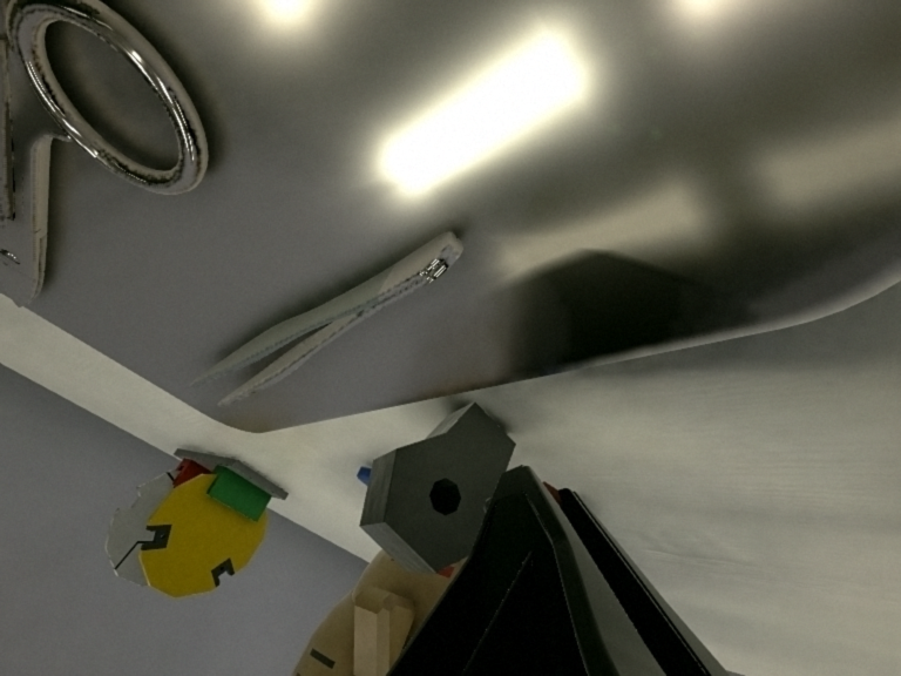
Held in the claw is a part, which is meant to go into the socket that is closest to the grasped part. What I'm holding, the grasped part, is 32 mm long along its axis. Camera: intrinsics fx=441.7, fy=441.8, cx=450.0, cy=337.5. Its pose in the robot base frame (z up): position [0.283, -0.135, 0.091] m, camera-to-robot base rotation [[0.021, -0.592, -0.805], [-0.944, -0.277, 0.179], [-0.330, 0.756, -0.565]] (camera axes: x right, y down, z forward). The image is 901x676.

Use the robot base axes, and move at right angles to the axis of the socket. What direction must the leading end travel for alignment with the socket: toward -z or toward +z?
-z
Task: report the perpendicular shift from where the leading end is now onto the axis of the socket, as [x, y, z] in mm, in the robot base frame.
[3.2, 5.8, -3.0]
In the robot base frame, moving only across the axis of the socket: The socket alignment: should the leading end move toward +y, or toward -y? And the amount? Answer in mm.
+y, 6 mm
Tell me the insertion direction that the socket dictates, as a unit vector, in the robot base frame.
[-0.88, 0.48, 0.00]
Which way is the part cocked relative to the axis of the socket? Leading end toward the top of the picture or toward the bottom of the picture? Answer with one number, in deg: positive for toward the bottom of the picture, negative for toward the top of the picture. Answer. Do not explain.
-2.9
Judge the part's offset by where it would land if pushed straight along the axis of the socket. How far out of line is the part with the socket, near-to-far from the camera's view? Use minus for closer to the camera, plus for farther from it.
+4 mm
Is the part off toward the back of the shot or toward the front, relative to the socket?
Toward the back
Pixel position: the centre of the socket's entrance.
(445, 496)
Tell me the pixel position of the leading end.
(485, 507)
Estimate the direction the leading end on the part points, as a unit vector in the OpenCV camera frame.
[-0.49, 0.34, 0.81]
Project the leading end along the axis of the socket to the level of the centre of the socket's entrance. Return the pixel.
(457, 512)
